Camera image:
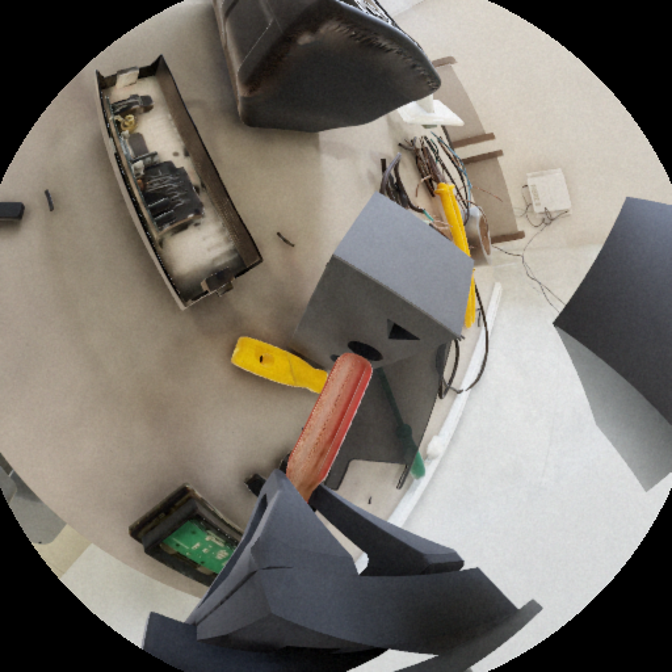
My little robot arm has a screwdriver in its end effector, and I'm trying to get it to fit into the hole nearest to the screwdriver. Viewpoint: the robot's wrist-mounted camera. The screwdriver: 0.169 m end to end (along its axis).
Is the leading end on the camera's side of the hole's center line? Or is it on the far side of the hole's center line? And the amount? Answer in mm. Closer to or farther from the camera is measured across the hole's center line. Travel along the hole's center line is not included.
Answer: Camera's side, 5 mm

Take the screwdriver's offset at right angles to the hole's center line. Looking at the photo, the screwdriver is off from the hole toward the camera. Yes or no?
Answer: Yes

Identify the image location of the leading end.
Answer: (358, 356)

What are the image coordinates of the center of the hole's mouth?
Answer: (364, 351)

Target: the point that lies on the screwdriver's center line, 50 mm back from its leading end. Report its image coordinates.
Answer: (314, 454)

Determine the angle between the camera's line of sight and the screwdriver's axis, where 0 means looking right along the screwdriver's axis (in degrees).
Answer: 70.3°

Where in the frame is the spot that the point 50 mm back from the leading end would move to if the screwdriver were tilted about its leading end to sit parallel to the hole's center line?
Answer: (312, 453)
